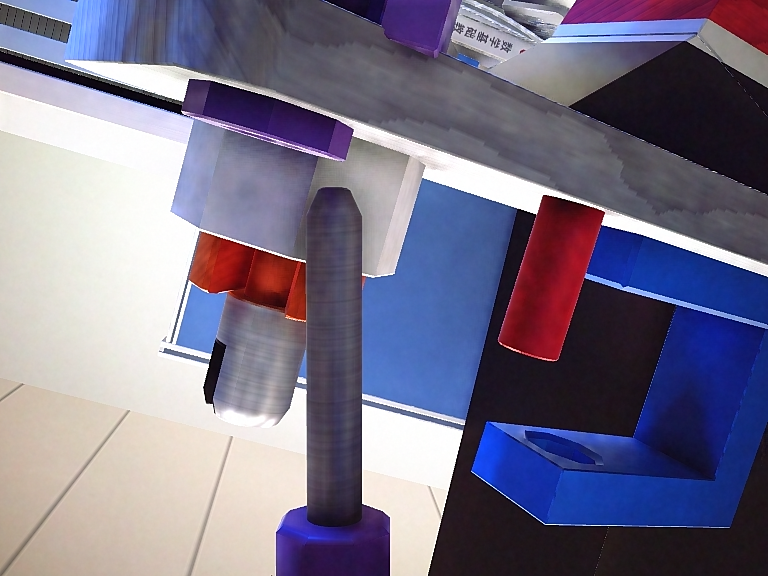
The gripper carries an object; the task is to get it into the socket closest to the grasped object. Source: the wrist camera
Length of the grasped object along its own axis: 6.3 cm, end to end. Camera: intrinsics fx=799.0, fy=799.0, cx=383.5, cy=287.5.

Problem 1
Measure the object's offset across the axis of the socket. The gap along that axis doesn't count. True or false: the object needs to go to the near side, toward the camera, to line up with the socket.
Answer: True
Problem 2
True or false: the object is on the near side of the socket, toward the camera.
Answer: False
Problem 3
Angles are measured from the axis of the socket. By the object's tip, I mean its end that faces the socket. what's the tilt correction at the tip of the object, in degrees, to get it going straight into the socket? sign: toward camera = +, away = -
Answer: +5°
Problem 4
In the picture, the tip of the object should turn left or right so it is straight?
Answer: right
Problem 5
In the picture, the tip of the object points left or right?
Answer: left
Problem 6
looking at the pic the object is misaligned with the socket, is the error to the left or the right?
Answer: to the right
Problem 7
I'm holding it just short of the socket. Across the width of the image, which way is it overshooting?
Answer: To the right.
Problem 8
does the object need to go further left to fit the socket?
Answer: yes
